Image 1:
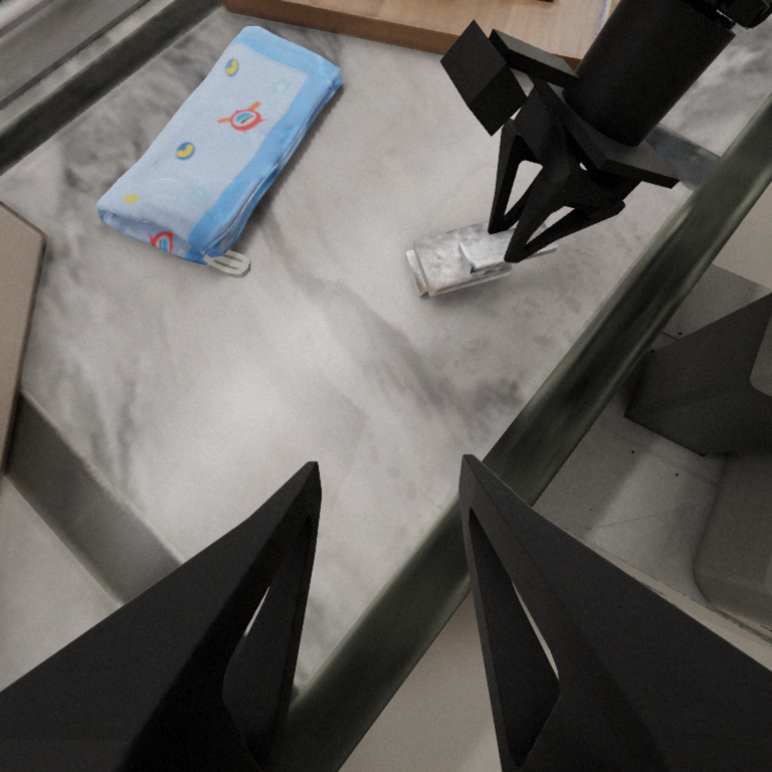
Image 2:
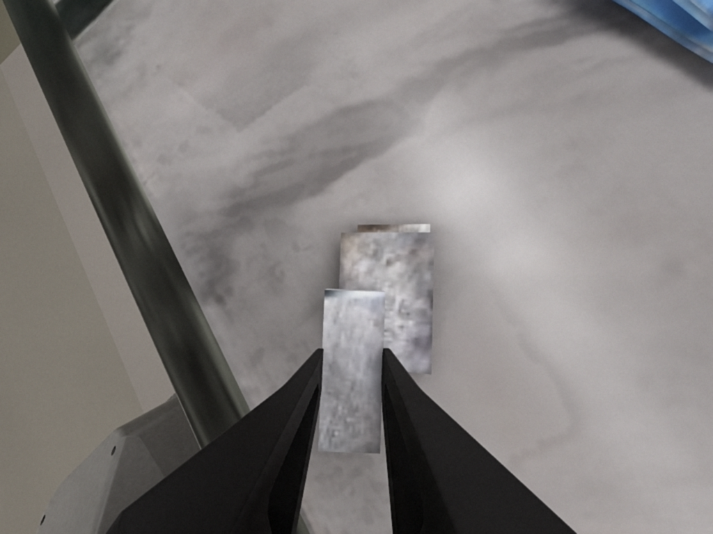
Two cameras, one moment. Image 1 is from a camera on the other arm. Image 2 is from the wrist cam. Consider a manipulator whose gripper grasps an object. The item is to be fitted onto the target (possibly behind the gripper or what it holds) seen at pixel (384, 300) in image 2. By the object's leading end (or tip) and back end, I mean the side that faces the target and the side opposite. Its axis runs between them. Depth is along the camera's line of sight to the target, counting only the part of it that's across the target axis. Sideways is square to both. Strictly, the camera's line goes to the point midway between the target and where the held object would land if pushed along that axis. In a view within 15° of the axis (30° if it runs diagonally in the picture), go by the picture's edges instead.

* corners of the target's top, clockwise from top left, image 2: (340,232), (435,231), (432,375), (335,364)
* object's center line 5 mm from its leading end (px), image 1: (507,246)
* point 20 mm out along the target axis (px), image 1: (466,239)
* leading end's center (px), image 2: (352,364)
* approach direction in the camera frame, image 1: [0.02, 0.25, 0.97]
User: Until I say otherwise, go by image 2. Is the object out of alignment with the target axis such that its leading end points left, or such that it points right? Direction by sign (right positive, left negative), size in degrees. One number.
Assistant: -10.5
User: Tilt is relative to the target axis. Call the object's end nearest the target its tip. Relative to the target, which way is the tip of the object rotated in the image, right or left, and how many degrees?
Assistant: Left, 10.5 degrees
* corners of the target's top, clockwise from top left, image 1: (413,240), (492,219), (513,268), (430,290)
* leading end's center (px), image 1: (505,250)
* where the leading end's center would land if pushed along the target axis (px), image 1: (502,258)
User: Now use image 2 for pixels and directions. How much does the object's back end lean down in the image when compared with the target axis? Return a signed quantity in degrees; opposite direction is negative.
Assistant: 0.5
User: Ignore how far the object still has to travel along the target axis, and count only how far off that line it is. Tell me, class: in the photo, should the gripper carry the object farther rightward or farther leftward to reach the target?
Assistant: It should carry it farther rightward.
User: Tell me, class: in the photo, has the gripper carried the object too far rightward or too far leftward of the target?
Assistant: It has carried it too far leftward.
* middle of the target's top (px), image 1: (462,253)
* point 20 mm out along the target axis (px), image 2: (380,304)
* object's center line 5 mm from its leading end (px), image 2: (352,368)
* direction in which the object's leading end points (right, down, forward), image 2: [0.01, 0.03, 1.00]
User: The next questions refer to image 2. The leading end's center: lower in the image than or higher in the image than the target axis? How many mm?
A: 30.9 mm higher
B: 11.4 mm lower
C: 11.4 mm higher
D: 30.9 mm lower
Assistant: D
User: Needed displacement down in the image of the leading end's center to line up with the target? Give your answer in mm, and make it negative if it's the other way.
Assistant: -30.9
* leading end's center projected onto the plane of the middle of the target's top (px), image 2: (356,356)
